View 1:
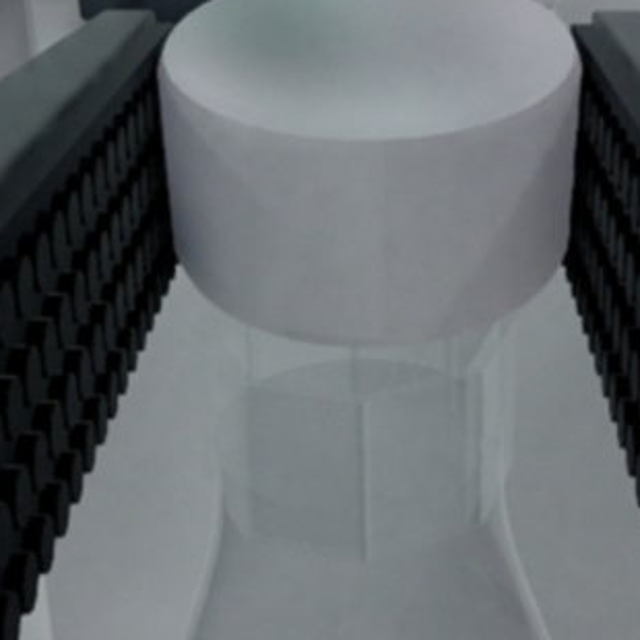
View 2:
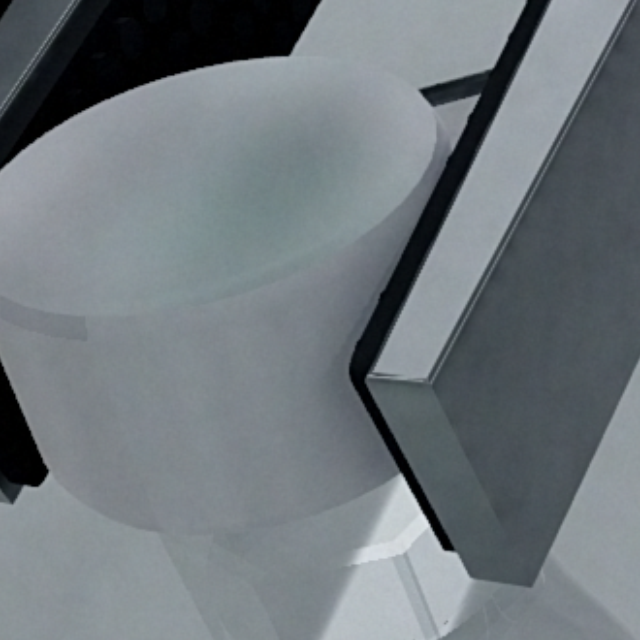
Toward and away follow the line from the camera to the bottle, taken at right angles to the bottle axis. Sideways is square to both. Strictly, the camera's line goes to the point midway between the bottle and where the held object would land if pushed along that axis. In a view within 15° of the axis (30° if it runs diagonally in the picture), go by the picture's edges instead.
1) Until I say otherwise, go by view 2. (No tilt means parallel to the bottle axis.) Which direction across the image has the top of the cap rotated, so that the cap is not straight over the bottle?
Right

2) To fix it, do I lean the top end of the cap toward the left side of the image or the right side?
Left side

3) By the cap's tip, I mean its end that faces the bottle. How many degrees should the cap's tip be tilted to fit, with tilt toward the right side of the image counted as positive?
5°

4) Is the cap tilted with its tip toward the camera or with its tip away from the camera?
It's tilted 6° with its tip toward the camera.

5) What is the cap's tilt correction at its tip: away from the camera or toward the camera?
The tip needs 6° away from the camera.

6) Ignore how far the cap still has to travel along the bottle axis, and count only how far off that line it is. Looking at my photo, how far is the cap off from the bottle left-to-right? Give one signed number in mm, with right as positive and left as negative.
-2 mm

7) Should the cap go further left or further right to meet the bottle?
right

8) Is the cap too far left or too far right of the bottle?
left
